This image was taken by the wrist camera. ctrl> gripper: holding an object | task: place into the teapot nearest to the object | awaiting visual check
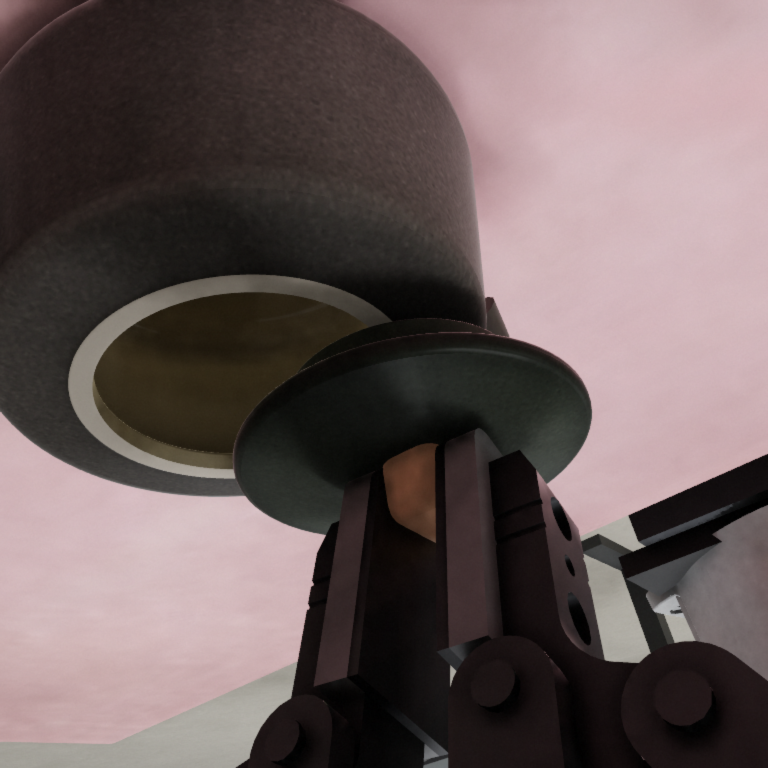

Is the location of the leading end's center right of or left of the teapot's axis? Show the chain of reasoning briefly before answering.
Leading end at [403, 395], teapot at [249, 394]
Gap along the axis ≈ 2.4 mm
Pushed straight in, it lands at [401, 385]
Its miss has a component of 151.8 px right
Scale that way ≈ 5.69 px/mm
Offset = 151.8 / 5.69 = 26.7 mm
Answer: right
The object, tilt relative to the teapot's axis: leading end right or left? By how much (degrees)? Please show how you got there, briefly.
Leading end at [403, 395]
20 mm back along its center line: [422, 495]
If it were straight, that would be at [424, 495]
The difference has a component of 1.7 px left
At about 6.13 px/mm, that's 1.7 / 6.13 = 0.3 mm
Its tail end leans asin(0.3 / 20) = 1° that way, so its leading end points right
Answer: 1° right
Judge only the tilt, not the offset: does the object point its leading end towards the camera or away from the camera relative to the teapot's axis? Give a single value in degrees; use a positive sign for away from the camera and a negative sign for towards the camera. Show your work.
Leading end at [403, 395]
20 mm back along its center line: [422, 495]
If it were straight, that would be at [424, 495]
The difference has a component of 0.0 px towards the camera
At about 2.87 px/mm, that's 0.0 / 2.87 = 0.0 mm
Its tail end leans asin(0.0 / 20) = 0° that way
Answer: 0
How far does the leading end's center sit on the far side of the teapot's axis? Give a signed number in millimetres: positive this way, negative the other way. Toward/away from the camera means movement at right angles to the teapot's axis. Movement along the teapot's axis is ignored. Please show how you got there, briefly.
Leading end at [403, 395], teapot at [249, 394]
Gap along the axis ≈ 2.4 mm
Pushed straight in, it lands at [401, 385]
Its miss has a component of 11.9 px away from the camera
Scale that way ≈ 3.31 px/mm
Offset = 11.9 / 3.31 = 3.6 mm
Answer: 3.6
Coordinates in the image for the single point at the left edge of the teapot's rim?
[99, 415]
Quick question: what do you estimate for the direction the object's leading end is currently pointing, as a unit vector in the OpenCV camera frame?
[-0.14, -0.80, 0.58]
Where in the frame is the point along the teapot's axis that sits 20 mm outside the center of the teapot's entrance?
[256, 497]
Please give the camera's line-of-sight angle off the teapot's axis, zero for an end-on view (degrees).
54
